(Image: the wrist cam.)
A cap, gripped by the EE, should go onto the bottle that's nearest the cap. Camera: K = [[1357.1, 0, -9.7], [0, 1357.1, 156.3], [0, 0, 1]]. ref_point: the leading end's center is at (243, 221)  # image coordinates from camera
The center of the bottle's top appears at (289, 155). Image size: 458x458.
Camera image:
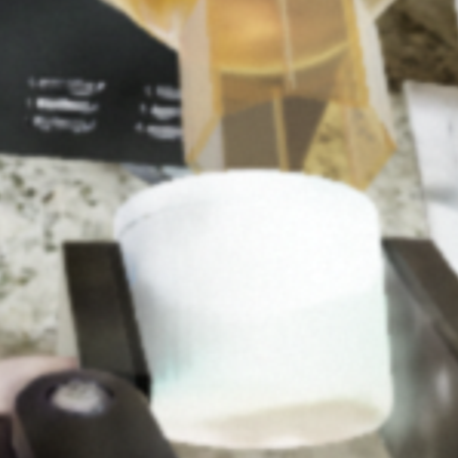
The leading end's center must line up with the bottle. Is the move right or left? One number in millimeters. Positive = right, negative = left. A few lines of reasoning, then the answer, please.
Leading end at (243, 221), bottle at (289, 155)
Gap along the axis ≈ 12.4 mm
Pushed straight on, it lands at (236, 141)
Its miss has a component of 51.9 px left
Scale that way ≈ 7.94 px/mm
Offset = 51.9 / 7.94 = 6.5 mm
Answer: 6.5
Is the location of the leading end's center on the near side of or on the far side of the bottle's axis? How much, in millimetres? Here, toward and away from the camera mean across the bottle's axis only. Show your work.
Leading end at (243, 221), bottle at (289, 155)
Gap along the axis ≈ 12.4 mm
Pushed straight on, it lands at (236, 141)
Its miss has a component of 19.1 px to the near side
Scale that way ≈ 4.8 px/mm
Offset = 19.1 / 4.8 = 4.0 mm
Answer: Near side, 4.0 mm
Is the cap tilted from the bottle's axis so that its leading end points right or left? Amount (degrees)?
Right, 4°
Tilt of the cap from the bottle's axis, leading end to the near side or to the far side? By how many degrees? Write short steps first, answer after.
If it were straight, the cap would be seen about 55° from end-on
It's seen about 68° from end-on
Its tail end leans 68 - 55 = 13° to the far side, so its leading end points to the near side
Answer: Near side, 13°
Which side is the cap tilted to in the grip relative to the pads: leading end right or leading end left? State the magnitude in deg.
Right, 3°
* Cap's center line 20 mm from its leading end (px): (247, 380)
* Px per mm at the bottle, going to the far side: 4.7
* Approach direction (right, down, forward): [0.04, -0.79, 0.62]
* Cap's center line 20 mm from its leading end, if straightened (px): (256, 365)
